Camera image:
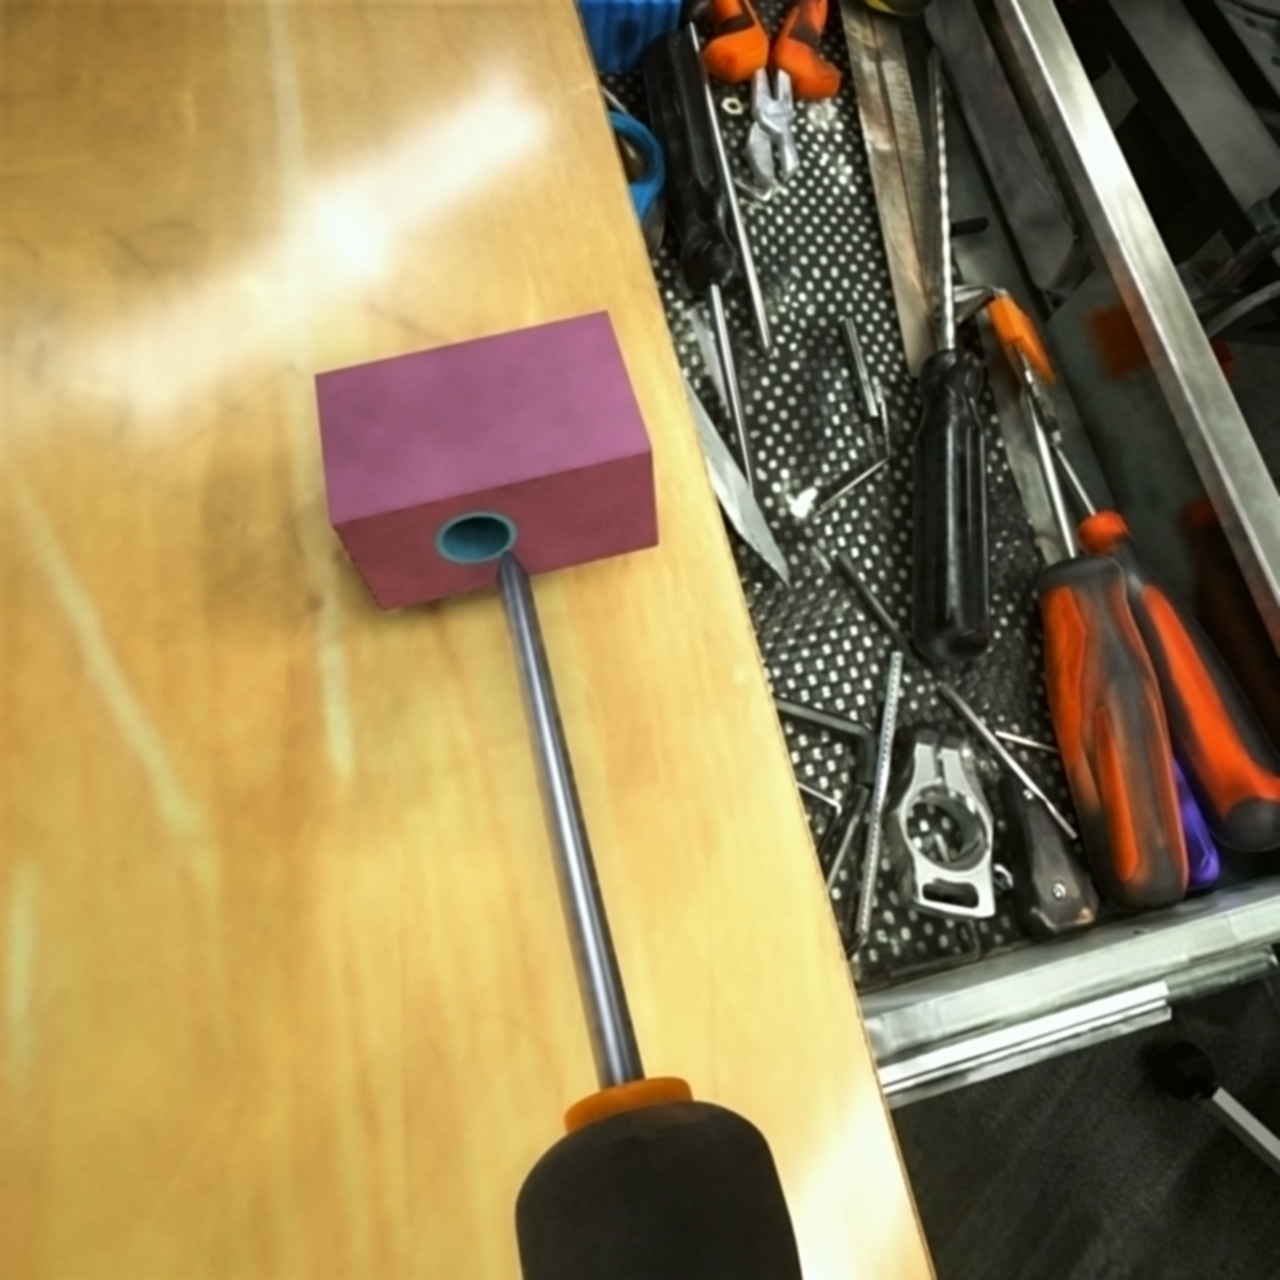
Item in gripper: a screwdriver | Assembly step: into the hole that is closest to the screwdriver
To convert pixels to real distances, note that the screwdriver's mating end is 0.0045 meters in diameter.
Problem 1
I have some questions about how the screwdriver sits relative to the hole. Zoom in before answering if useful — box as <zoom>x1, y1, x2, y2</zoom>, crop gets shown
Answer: <zoom>260, 380, 670, 790</zoom>
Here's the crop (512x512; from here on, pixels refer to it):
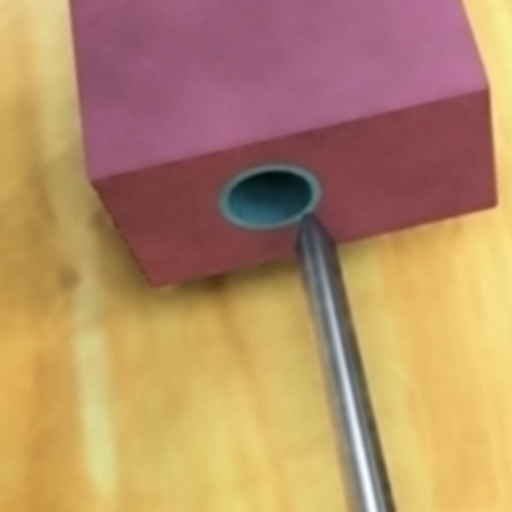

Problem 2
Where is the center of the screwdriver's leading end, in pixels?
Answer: (308, 217)

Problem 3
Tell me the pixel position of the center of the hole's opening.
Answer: (270, 197)

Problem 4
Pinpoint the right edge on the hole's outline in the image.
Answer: (313, 190)

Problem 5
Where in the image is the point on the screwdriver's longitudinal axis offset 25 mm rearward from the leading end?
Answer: (349, 406)

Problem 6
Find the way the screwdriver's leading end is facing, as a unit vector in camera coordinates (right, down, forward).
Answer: [-0.24, -0.78, 0.58]

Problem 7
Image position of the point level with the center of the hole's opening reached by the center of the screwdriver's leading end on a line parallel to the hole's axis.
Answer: (299, 172)

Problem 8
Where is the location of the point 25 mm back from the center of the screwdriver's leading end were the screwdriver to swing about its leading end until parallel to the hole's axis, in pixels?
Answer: (352, 421)

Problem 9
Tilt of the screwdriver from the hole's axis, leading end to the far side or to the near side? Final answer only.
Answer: Far side

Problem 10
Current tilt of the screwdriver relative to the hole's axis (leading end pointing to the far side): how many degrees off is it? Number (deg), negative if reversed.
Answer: +7

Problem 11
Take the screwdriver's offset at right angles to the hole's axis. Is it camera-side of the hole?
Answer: Yes.

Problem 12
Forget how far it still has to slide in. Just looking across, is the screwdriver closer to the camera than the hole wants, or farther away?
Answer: closer
